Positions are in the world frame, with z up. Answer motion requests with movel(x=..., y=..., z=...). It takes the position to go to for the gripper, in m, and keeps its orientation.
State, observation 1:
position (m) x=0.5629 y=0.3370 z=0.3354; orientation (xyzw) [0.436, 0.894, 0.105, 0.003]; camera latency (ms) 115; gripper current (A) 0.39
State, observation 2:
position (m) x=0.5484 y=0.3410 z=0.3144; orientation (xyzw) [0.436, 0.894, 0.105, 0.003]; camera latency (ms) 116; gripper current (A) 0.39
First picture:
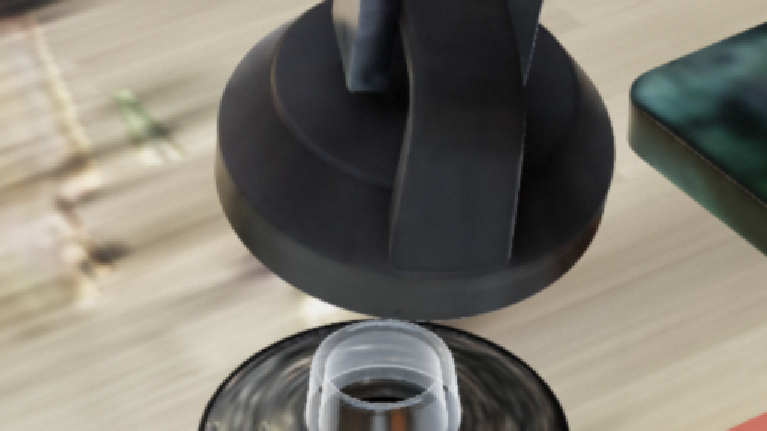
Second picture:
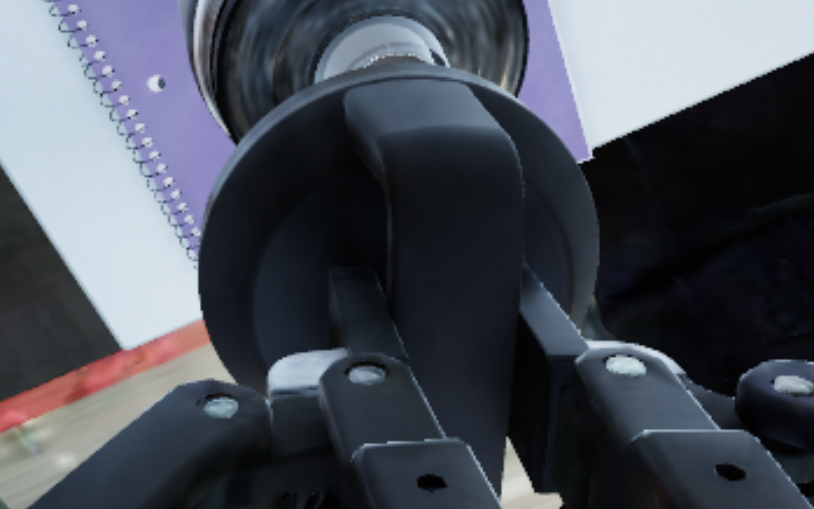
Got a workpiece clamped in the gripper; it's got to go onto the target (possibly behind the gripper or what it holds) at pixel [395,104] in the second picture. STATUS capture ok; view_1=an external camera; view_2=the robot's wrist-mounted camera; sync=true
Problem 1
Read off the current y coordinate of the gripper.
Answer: 0.3410 m

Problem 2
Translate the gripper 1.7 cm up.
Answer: movel(x=0.5484, y=0.3410, z=0.3314)
